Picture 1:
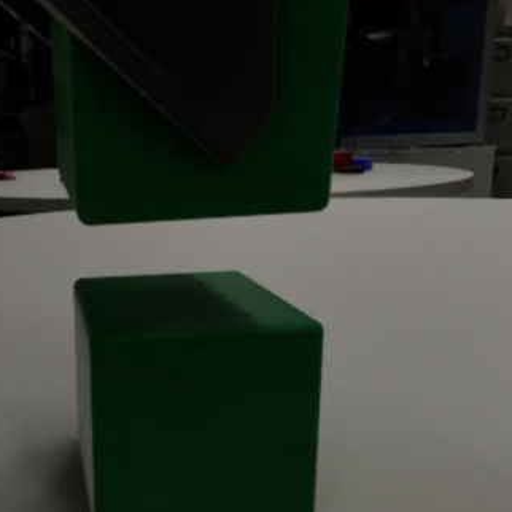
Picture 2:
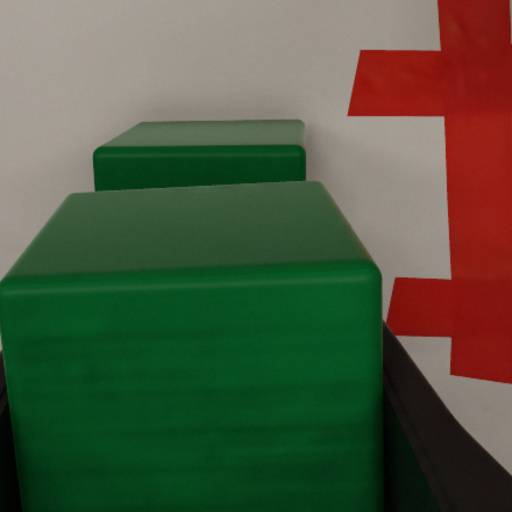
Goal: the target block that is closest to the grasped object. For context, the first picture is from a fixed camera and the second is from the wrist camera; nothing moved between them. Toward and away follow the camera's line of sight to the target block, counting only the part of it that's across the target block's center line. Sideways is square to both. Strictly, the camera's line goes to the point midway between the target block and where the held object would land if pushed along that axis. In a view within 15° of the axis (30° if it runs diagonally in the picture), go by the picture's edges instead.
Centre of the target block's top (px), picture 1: [179, 295]
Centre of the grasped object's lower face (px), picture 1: [172, 192]
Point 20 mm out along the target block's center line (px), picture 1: [178, 215]
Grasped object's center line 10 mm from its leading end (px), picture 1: [173, 149]
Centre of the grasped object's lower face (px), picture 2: [200, 305]
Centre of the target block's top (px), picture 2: [197, 252]
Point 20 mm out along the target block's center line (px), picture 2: [183, 282]
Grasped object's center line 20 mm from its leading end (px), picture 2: [199, 349]
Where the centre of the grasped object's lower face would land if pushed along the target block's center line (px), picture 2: [217, 263]
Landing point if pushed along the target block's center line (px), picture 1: [173, 300]
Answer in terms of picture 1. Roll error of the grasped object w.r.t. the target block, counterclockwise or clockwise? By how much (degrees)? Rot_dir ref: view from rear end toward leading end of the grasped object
1° counterclockwise
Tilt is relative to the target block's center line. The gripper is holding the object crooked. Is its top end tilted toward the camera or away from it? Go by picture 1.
toward
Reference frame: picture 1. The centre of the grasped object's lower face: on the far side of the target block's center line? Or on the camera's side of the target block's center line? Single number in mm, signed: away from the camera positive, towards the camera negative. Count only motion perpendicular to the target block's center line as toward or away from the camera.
-5.0
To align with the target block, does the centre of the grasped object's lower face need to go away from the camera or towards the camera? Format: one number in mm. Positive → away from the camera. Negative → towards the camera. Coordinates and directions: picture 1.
5.0
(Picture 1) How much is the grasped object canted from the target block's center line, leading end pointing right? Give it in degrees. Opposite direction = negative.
-1
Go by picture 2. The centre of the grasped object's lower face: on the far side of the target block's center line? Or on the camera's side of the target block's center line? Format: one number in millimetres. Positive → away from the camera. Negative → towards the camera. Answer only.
0.5
